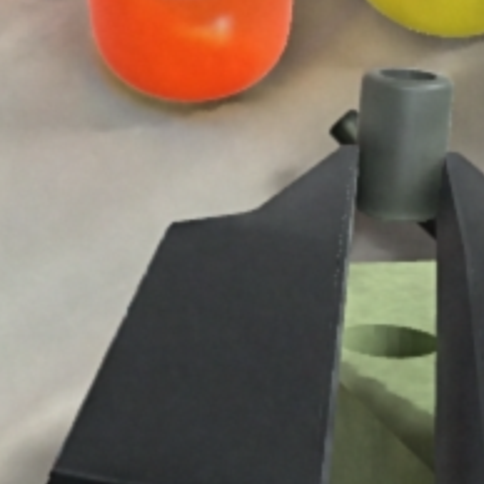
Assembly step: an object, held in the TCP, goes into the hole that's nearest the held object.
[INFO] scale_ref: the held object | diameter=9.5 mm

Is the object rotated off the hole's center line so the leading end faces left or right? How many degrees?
Left, 1°
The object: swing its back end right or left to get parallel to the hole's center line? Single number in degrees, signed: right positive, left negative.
-1
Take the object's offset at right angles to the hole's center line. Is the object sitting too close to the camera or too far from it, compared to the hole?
Too close
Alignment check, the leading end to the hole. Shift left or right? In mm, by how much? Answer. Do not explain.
0 mm
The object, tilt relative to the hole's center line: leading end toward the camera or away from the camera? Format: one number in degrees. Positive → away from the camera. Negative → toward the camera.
9
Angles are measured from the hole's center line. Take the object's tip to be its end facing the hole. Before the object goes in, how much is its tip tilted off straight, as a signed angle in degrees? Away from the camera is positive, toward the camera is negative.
+9°
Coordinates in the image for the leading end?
(396,209)
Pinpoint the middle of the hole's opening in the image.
(387,340)
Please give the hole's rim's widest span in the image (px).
108 px
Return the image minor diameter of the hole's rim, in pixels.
33 px
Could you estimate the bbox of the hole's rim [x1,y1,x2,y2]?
[333, 324, 441, 358]
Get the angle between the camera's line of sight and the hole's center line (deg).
71°
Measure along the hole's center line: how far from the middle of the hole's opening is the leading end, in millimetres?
17 mm
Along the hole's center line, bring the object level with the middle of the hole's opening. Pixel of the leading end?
(385,354)
